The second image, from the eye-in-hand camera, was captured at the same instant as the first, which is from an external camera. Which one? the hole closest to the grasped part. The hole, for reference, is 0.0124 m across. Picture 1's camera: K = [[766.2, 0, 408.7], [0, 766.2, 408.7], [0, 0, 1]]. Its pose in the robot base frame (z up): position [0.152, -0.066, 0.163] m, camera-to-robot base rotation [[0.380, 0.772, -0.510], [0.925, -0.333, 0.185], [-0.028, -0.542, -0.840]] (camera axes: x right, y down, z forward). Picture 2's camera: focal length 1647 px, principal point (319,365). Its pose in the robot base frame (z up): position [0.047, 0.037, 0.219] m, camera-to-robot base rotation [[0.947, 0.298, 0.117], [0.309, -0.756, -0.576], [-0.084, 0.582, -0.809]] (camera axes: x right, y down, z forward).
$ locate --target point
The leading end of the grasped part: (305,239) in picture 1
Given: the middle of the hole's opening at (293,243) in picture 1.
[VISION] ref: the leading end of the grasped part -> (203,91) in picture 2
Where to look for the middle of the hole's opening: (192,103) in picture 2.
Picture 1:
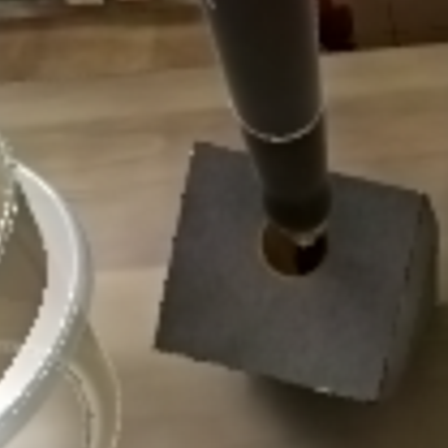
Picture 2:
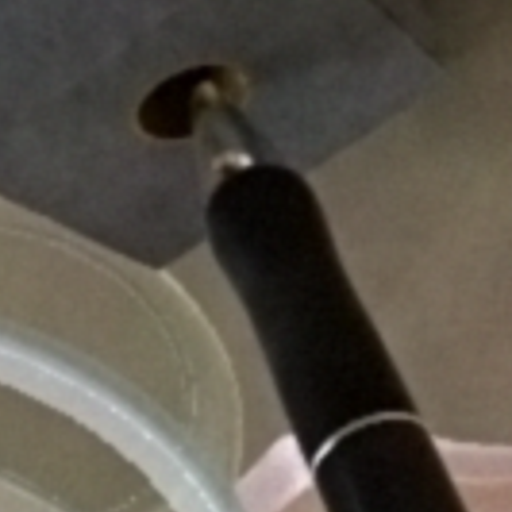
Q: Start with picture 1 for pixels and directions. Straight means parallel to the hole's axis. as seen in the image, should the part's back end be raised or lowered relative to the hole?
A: it should be lowered.

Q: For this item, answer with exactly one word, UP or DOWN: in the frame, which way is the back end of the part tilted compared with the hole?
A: UP

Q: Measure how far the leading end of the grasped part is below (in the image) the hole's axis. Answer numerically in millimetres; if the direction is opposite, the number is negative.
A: -0.7
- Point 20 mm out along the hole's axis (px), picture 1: (264,228)
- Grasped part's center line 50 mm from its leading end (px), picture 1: (279,104)
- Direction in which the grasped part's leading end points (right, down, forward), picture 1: [-0.07, 0.11, 0.99]
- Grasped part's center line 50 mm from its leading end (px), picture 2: (362,437)
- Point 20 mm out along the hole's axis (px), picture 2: (255,254)
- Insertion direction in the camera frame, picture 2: [-0.36, -0.84, 0.40]
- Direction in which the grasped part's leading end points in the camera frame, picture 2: [-0.32, -0.71, 0.62]
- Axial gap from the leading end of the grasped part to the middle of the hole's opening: 0.4 mm
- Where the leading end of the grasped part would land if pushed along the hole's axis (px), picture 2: (202,88)
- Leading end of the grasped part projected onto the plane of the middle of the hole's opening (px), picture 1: (306,239)
